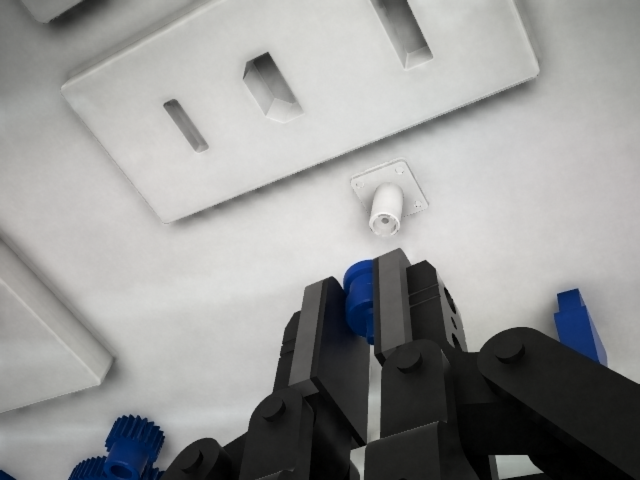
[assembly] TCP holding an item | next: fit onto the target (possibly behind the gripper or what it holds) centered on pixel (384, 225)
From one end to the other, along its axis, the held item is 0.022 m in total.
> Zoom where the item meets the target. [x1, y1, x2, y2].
[270, 170, 470, 370]
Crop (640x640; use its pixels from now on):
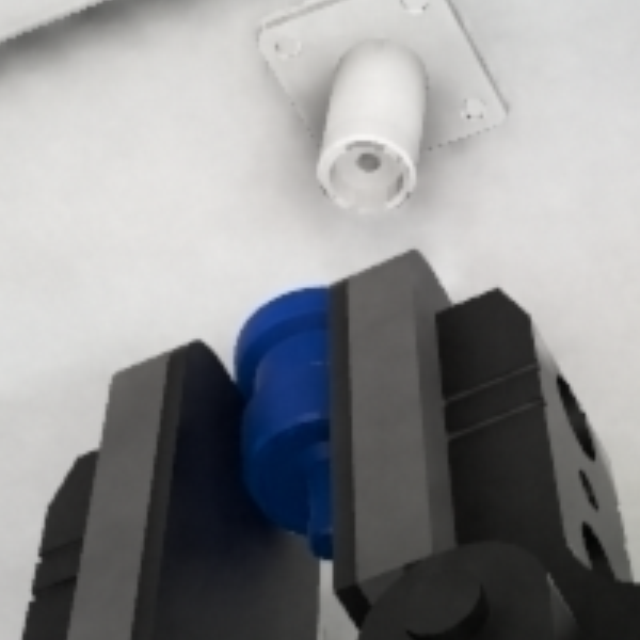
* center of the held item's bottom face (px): [323, 351]
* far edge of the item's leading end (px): [312, 417]
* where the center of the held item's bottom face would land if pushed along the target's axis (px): [345, 216]
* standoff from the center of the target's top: 17.8 mm
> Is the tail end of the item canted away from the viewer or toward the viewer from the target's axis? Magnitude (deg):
toward, 1°
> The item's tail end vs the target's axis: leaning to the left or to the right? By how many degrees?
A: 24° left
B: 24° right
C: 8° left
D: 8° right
D
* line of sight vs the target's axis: 37°
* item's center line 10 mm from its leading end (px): [327, 437]
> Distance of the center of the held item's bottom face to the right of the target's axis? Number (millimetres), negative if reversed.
-1.2
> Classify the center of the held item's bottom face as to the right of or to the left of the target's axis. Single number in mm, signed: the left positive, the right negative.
1.2
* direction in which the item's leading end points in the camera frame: [0.02, -0.60, 0.80]
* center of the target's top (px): [365, 177]
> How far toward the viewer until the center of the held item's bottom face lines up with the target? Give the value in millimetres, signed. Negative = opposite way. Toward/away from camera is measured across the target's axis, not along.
4.5
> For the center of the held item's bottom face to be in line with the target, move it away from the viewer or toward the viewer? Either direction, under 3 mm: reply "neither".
toward
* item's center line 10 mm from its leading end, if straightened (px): [308, 437]
